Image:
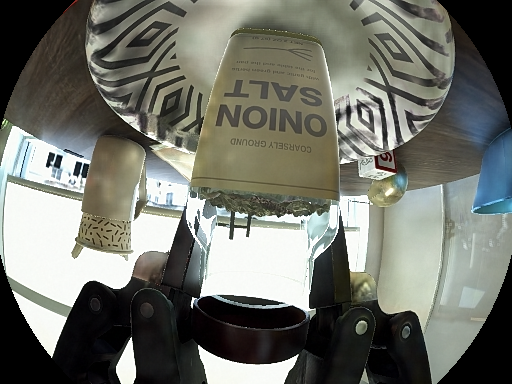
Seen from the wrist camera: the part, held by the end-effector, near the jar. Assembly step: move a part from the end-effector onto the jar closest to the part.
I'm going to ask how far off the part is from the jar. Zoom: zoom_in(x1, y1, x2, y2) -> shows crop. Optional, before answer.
zoom_in(120, 144, 360, 384)
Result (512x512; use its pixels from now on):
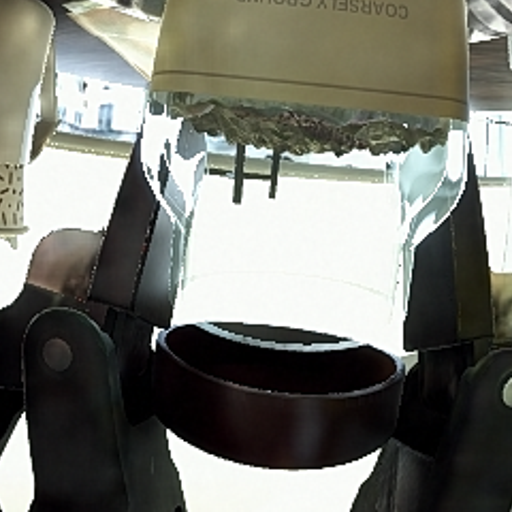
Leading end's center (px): (281, 350)
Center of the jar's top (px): (287, 300)
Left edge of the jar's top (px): (173, 284)
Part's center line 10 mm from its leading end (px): (274, 398)
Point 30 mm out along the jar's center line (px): (272, 438)
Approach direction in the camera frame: [0.09, -0.98, 0.18]
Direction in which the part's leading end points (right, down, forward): [0.13, -0.93, 0.34]
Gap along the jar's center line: 1.11 cm
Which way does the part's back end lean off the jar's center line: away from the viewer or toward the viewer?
Toward
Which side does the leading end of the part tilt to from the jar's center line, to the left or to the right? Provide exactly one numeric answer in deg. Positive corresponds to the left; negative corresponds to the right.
-2
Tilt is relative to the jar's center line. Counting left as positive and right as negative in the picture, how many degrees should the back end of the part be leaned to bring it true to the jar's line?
-2°
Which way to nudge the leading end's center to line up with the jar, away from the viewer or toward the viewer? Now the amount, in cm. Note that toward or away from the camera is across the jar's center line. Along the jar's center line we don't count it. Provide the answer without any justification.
Toward, 0.30 cm
